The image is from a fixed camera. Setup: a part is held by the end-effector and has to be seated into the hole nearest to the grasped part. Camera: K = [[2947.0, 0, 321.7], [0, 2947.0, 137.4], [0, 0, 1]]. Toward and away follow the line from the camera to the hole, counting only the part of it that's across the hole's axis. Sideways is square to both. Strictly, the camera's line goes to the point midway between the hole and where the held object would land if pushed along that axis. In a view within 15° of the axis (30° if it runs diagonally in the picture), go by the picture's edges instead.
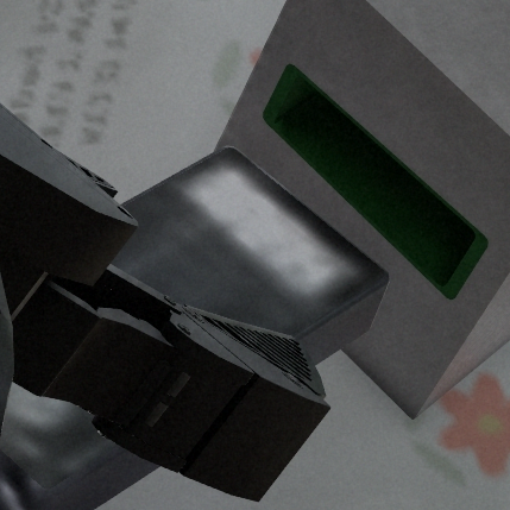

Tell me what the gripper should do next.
Tilt the part's tail end 4 deg down in the image and 3 deg away from the camera, pivoting on its leading end. Turn it 8 deg clockwise, as seen from its tail end. Then slide it straight in.

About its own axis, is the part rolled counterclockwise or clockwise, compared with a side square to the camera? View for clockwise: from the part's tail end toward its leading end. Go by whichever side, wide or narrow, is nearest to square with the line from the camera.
counterclockwise
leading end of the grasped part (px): (303, 230)
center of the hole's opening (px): (372, 178)
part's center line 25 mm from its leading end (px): (230, 275)
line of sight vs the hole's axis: 52 deg
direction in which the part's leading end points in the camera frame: [0.66, -0.38, 0.65]
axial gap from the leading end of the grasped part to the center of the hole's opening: 25 mm
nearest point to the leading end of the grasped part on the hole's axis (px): (303, 229)
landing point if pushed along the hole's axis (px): (372, 179)
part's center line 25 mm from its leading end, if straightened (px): (232, 283)
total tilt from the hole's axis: 5 deg
